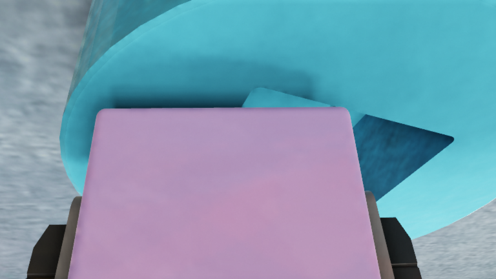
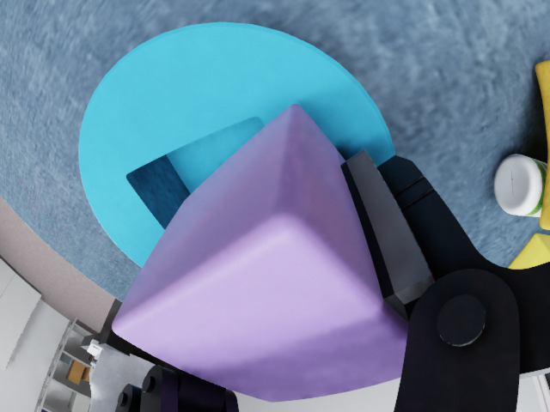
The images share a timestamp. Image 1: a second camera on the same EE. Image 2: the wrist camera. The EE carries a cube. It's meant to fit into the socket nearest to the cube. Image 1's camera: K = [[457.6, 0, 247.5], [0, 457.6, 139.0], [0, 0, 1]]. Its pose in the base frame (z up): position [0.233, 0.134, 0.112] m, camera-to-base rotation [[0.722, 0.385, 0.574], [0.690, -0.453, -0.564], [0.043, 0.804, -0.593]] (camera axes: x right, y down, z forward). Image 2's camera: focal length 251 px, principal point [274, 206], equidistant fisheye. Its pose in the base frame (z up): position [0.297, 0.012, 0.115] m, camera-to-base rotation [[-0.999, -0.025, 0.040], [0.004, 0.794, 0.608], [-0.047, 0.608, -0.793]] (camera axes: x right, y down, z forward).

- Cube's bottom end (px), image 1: [225, 168]
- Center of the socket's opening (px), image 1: [305, 176]
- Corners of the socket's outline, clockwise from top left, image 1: [254, 85], [458, 138], [336, 232], [178, 209]
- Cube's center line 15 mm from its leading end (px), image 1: [226, 226]
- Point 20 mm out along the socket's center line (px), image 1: [314, 245]
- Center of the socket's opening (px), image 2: [220, 214]
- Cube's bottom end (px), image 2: [288, 212]
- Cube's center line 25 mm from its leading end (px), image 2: [283, 270]
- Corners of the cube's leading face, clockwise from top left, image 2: [183, 200], [296, 99], [390, 223], [282, 281]
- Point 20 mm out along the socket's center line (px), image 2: [207, 255]
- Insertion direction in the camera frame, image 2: [0.05, -0.61, 0.79]
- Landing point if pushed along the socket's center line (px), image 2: [288, 203]
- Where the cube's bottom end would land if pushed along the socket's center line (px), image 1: [225, 153]

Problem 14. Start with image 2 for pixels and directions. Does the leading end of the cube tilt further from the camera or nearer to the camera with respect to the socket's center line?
Further

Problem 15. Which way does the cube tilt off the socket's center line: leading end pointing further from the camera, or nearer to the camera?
Further

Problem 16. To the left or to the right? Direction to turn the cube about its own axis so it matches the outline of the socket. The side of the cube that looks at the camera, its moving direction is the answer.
Right

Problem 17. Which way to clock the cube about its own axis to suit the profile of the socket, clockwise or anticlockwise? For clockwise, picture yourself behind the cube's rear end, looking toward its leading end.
Clockwise

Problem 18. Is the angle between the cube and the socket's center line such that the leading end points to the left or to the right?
Right

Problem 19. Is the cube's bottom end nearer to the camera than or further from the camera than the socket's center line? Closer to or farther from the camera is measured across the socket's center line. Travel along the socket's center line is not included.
Nearer

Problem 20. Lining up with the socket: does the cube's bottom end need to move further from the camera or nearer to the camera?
Further
